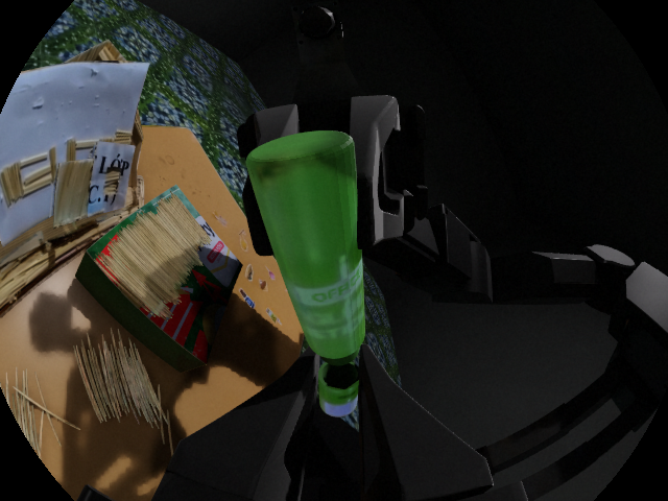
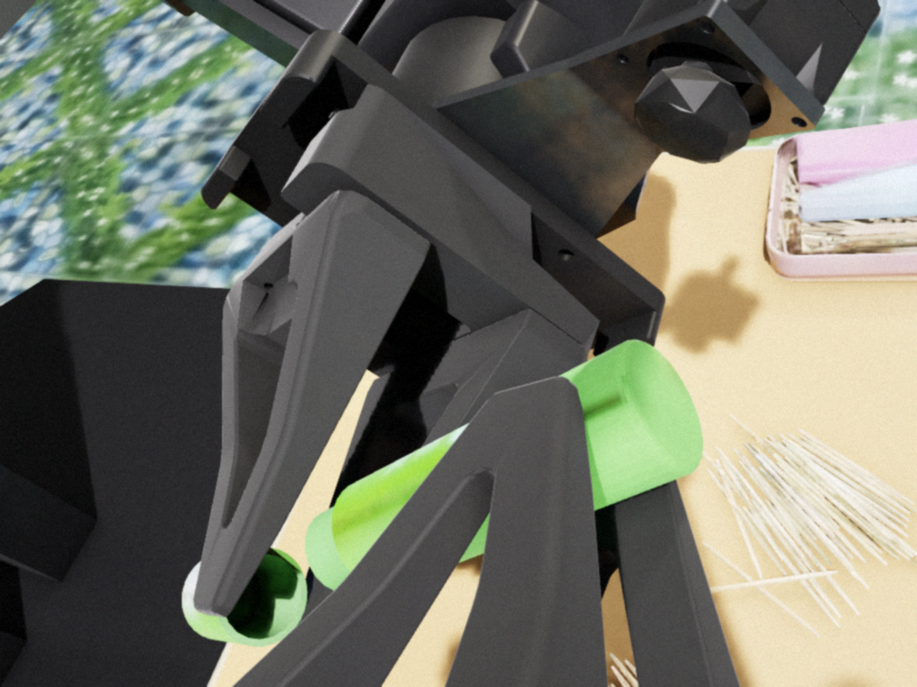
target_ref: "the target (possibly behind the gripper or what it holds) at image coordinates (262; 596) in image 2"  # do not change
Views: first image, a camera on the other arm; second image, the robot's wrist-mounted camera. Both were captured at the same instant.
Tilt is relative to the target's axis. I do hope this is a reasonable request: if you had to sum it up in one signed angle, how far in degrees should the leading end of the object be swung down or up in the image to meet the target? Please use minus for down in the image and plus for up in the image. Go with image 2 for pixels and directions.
+13.7°

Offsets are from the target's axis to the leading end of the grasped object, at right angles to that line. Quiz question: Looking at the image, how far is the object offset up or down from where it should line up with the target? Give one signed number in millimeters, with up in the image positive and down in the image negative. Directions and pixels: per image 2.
+7.8 mm

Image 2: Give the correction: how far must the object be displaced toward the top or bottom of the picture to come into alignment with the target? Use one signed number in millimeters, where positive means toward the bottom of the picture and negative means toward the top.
+7.8 mm

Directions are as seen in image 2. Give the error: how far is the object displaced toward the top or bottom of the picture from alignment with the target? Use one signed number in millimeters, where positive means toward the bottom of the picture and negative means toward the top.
-7.8 mm

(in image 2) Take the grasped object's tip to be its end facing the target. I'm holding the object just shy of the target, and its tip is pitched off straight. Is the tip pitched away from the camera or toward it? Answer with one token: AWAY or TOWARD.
TOWARD

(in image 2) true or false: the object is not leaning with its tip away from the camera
true

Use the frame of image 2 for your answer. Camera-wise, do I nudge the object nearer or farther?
nearer
